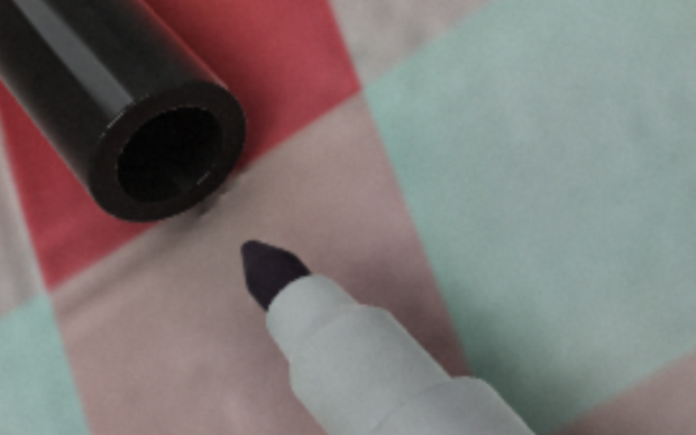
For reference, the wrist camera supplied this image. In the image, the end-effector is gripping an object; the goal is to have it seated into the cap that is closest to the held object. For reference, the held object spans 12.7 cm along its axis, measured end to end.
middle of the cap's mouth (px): [171, 155]
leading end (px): [247, 245]
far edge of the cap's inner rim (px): [196, 185]
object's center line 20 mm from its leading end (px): [377, 392]
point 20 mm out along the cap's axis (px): [286, 289]
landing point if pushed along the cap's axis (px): [144, 126]
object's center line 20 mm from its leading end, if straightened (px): [374, 393]
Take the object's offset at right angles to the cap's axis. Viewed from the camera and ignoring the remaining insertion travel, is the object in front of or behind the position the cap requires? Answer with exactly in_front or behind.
in_front
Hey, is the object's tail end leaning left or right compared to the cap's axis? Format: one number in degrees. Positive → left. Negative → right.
-1
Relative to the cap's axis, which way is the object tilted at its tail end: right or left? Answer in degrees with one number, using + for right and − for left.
1
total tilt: 1°
